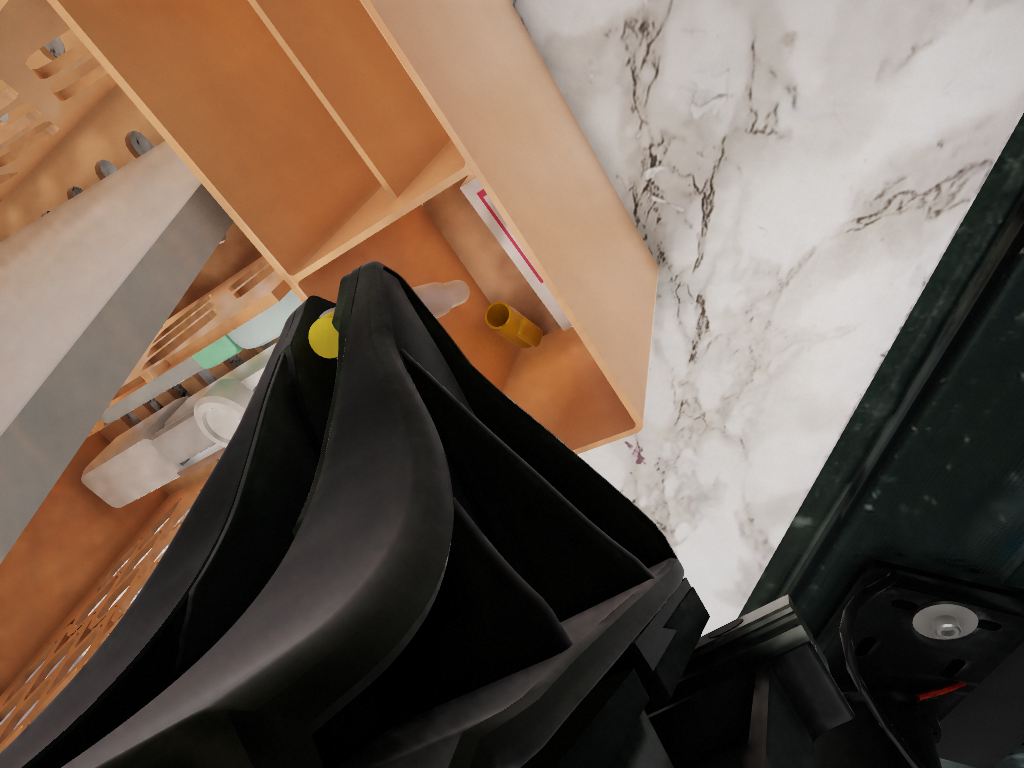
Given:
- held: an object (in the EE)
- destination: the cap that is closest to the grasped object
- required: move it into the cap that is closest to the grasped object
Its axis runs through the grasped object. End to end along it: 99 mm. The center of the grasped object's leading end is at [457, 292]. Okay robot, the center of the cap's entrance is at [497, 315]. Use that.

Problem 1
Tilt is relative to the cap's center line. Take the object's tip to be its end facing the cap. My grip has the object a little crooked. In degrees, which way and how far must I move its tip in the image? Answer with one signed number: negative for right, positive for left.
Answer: -11°

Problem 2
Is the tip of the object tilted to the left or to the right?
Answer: The tip is tilted to the left.

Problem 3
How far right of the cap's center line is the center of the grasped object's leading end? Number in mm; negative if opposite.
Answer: -3.2

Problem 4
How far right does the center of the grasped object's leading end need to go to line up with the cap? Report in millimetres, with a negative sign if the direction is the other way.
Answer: 3.2

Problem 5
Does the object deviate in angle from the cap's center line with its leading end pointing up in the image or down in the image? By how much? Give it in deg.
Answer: up, 23°

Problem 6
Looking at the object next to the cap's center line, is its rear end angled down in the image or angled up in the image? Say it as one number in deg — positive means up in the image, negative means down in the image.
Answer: -23

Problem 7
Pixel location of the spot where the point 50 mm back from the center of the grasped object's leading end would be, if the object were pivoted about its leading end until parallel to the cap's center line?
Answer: [369, 231]

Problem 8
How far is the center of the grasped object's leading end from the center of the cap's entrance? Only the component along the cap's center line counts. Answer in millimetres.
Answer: 25.1 mm

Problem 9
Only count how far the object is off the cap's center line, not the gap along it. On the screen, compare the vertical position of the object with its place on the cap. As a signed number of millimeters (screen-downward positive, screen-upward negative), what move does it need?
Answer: +0.9 mm

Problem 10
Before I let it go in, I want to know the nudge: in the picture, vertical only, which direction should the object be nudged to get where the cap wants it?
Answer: Down

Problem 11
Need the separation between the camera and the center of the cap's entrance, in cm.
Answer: 23.8 cm

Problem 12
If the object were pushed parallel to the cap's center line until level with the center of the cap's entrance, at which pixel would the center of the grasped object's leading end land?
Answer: [489, 313]
